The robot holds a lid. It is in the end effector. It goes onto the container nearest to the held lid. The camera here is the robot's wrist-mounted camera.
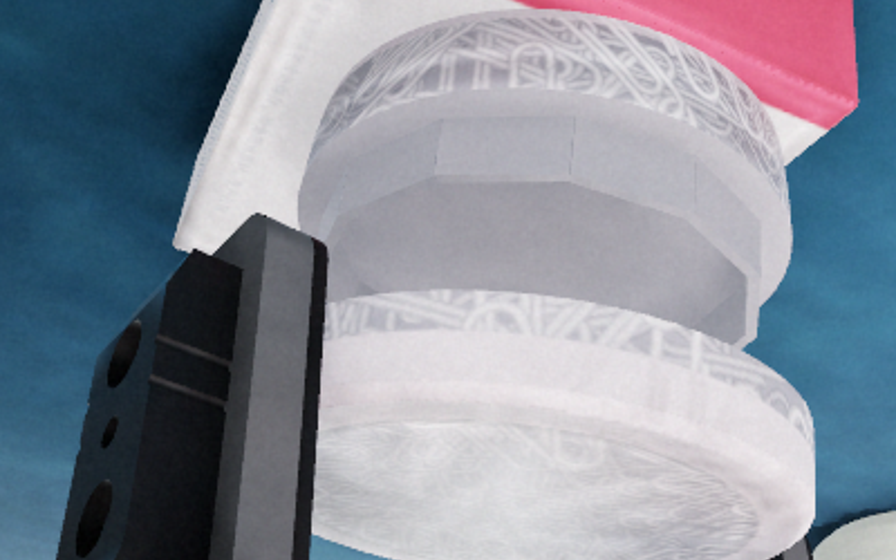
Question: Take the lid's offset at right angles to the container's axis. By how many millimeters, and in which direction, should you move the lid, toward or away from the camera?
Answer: 8.1 mm away from the camera

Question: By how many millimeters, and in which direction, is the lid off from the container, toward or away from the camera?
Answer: 8.1 mm toward the camera

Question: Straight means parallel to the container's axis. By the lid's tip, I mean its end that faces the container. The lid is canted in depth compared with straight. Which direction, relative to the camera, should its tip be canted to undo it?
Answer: Away from the camera
